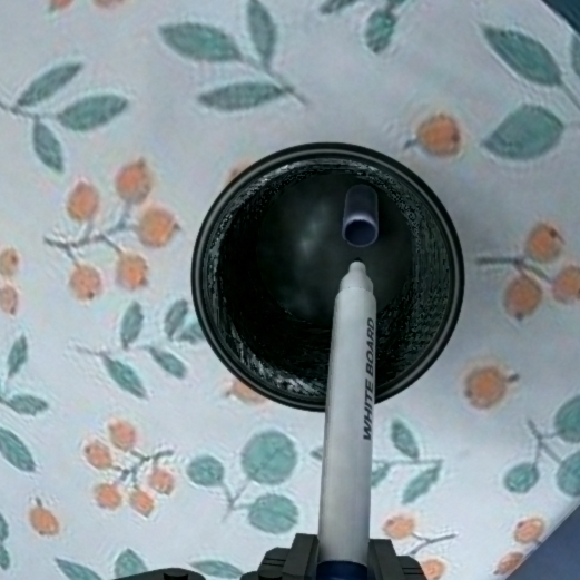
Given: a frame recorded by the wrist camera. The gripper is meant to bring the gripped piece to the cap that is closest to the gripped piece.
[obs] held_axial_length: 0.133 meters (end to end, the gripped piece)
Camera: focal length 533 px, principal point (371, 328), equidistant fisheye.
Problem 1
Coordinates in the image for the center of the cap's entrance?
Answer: (359, 233)

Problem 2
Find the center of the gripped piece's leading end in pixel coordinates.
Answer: (357, 258)

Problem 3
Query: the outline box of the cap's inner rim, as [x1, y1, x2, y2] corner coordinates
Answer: [344, 220, 375, 245]

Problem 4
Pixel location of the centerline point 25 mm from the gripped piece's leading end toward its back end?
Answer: (355, 300)

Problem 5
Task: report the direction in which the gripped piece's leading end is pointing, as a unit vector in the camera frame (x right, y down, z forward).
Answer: [0.02, -0.72, 0.69]

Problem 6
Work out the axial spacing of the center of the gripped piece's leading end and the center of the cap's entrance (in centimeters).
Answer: 2.00

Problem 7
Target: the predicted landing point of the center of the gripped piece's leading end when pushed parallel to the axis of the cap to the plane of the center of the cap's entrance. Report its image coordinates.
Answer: (359, 230)

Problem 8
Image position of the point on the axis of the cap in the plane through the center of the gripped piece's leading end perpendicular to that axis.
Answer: (358, 261)

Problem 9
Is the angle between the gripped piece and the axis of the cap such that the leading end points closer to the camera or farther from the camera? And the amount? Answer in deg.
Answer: 0°

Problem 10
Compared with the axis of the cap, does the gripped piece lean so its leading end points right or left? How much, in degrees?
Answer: 0°

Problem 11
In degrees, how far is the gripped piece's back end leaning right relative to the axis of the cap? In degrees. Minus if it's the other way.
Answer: 0

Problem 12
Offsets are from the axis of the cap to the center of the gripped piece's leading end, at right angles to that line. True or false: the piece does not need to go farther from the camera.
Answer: False
